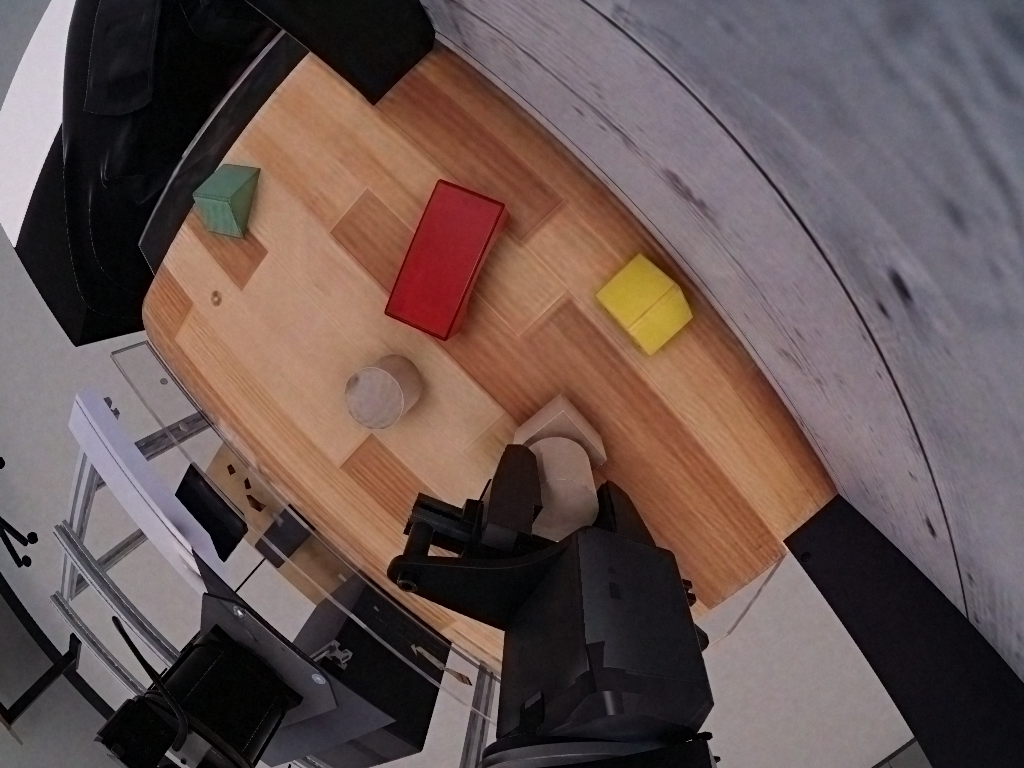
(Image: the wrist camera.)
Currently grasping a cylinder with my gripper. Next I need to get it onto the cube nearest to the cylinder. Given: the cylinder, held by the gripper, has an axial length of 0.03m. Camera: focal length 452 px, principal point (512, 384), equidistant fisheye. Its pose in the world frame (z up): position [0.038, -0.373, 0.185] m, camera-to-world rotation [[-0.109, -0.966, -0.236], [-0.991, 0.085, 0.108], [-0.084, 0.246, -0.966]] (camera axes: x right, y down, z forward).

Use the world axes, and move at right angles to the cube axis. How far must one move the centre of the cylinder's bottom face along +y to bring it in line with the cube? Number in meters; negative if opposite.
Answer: -0.002
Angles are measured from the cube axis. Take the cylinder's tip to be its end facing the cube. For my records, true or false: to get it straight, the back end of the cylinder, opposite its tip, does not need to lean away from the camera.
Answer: True
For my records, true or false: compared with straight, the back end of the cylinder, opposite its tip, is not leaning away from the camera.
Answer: False
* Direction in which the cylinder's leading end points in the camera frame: [0.03, -0.39, 0.92]
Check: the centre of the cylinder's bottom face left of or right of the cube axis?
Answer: Left
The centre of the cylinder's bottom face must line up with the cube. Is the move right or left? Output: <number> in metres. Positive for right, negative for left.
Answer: 0.002
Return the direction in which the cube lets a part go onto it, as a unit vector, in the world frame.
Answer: [0.00, 0.00, -1.00]
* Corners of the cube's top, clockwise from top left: (510, 452), (563, 409), (608, 460), (555, 499)
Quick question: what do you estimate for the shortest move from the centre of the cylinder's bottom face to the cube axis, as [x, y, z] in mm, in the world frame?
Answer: [1.7, -2.2, 0.0]
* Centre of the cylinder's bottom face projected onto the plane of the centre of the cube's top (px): (554, 460)
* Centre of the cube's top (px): (559, 456)
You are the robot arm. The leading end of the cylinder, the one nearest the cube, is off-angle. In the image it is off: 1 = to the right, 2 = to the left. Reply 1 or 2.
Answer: 2
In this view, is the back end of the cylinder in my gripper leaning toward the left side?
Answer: No
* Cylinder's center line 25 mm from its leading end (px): (558, 503)
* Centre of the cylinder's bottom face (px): (554, 466)
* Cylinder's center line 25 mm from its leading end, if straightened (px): (554, 495)
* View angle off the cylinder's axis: 33 degrees
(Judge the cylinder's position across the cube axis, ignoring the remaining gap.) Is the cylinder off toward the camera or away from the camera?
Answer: away from the camera
